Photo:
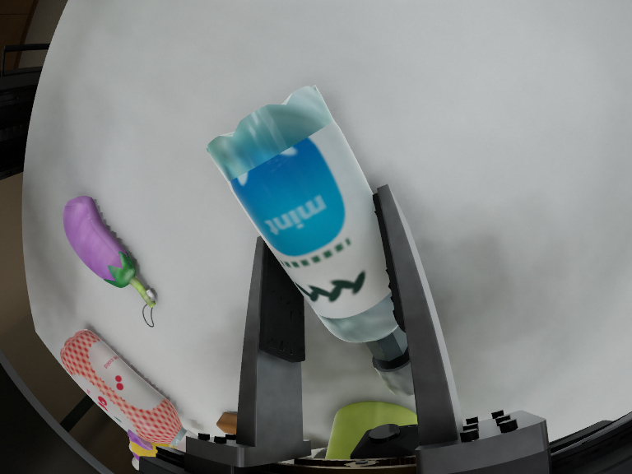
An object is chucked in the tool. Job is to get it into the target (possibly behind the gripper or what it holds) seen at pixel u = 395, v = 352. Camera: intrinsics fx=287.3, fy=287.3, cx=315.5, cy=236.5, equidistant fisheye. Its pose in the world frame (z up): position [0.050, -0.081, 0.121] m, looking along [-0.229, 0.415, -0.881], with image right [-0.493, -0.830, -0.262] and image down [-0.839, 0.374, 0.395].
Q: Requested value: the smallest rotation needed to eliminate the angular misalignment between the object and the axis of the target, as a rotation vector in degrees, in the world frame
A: [0, 8, 4]
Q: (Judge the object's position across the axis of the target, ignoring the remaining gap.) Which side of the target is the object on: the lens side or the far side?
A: the far side
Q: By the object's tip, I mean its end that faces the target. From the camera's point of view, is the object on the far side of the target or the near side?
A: The far side
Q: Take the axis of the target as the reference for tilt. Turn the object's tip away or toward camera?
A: toward
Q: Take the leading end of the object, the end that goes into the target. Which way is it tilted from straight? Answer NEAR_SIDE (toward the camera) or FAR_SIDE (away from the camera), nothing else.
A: FAR_SIDE
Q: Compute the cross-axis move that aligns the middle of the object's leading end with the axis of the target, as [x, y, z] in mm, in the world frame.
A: [0.0, -0.8, 1.3]
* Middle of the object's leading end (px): (390, 345)
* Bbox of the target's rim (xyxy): [375, 337, 415, 369]
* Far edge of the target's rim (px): (388, 341)
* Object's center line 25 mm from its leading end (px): (371, 311)
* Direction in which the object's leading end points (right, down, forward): [0.47, 0.80, 0.38]
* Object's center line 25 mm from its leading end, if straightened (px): (369, 307)
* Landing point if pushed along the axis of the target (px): (393, 351)
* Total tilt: 8°
